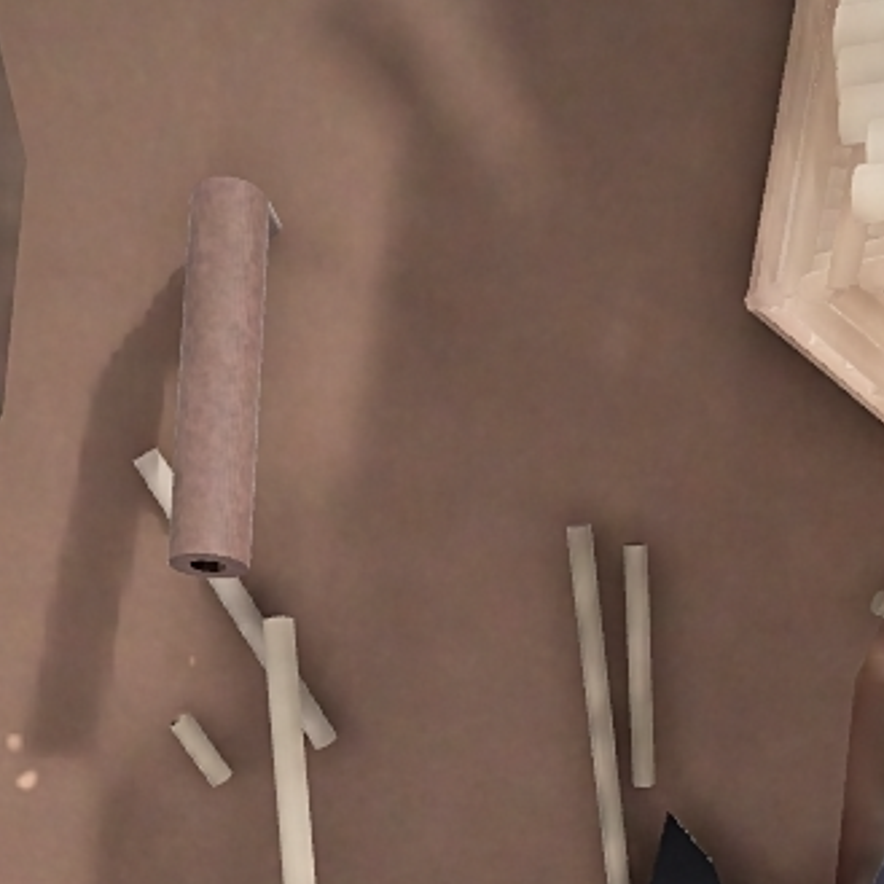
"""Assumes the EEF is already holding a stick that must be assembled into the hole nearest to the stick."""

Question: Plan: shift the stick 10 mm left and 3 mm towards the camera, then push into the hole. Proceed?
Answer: Not yet. Tilt the stick's tail end 7.3° left, pivoting on its leading end. Then make that move, and guide it straight in.
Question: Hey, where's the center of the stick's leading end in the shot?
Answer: (278, 621)
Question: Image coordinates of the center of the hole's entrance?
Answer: (208, 566)
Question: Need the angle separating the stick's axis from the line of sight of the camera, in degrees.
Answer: 74.1
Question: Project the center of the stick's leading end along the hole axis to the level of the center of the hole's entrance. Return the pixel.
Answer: (280, 578)
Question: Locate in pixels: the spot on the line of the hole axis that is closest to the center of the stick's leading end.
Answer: (206, 610)
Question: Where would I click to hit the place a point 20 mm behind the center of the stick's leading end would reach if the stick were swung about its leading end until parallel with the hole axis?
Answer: (271, 761)
